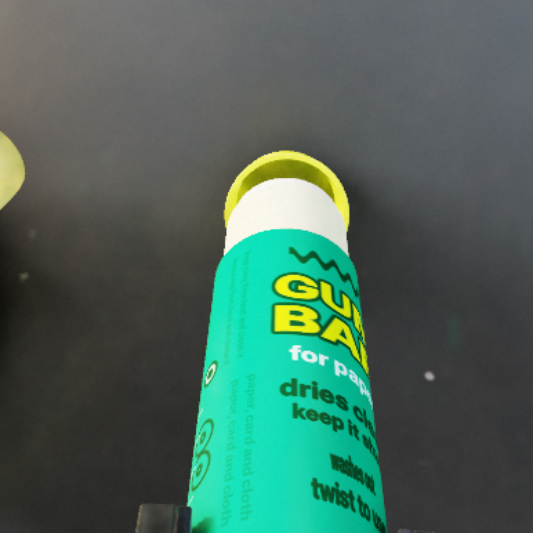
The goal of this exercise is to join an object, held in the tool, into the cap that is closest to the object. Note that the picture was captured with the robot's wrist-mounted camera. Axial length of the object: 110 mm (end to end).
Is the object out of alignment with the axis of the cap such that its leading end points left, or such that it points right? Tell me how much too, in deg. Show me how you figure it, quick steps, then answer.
Leading end at [286, 221]
50 mm back along its center line: [285, 379]
If it were straight, that would be at [288, 255]
The difference has a component of 1.7 px left
At about 5.74 px/mm, that's 1.7 / 5.74 = 0.3 mm
Its rear end leans asin(0.3 / 50) = 0° that way
So: 0 degrees
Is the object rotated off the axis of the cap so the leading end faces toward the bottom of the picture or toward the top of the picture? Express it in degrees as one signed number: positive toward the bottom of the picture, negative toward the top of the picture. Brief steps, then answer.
Leading end at [286, 221]
50 mm back along its center line: [285, 379]
If it were straight, that would be at [288, 255]
The difference has a component of 131.7 px toward the bottom of the picture
At about 5.61 px/mm, that's 131.7 / 5.61 = 23.5 mm
Its rear end leans asin(23.5 / 50) = 28° that way, so its leading end points toward the top of the picture
So: -28
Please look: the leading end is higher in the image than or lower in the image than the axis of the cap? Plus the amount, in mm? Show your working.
Leading end at [286, 221], cap at [286, 215]
Gap along the axis ≈ 9.8 mm
Pushed straight in, it lands at [285, 217]
Its miss has a component of 1.9 px toward the bottom of the picture
Scale that way ≈ 4.04 px/mm
Offset = 1.9 / 4.04 = 0.5 mm
So: Lower, 0.5 mm
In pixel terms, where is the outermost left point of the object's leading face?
[233, 221]
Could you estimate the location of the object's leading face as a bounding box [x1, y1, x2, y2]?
[233, 176, 339, 263]
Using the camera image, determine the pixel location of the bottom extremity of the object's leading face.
[285, 264]
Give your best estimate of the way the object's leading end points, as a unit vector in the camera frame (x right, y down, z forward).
[0.05, -0.57, 0.82]
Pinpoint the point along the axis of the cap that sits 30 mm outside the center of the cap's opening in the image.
[287, 230]
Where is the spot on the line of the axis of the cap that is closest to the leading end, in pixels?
[286, 219]
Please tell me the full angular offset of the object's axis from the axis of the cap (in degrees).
28 degrees
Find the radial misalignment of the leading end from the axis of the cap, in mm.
0.5 mm
